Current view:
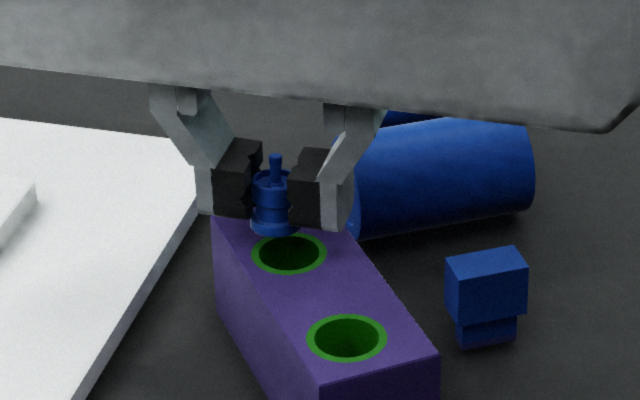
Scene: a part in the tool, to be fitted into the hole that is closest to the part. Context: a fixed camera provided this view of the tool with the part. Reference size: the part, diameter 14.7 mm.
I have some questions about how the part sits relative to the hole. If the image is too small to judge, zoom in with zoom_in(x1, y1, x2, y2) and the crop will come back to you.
zoom_in(180, 120, 380, 320)
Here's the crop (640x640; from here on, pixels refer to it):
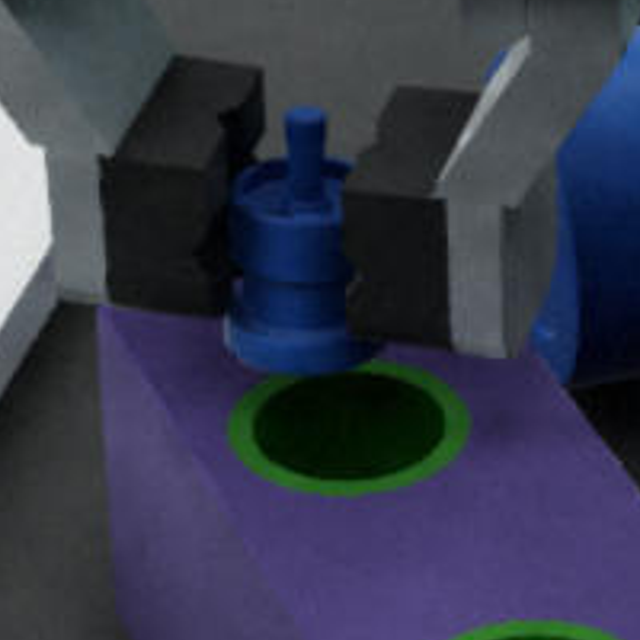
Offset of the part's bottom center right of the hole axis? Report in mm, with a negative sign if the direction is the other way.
-3.4
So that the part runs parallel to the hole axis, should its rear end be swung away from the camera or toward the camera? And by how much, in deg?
toward, 5°
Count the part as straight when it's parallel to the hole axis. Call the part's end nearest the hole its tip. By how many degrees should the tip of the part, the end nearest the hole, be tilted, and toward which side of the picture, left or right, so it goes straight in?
2° to the right
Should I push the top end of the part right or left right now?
Left
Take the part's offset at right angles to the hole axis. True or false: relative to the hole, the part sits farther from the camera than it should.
True
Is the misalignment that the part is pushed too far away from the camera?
Yes
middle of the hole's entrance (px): [348, 425]
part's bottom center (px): [307, 339]
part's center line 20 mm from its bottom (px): [305, 137]
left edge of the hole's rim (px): [251, 429]
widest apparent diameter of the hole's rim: 195 px
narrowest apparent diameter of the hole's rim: 109 px
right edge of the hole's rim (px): [446, 421]
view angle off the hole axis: 56°
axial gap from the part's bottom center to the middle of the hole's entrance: 5.5 mm
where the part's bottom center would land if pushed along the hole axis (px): [309, 390]
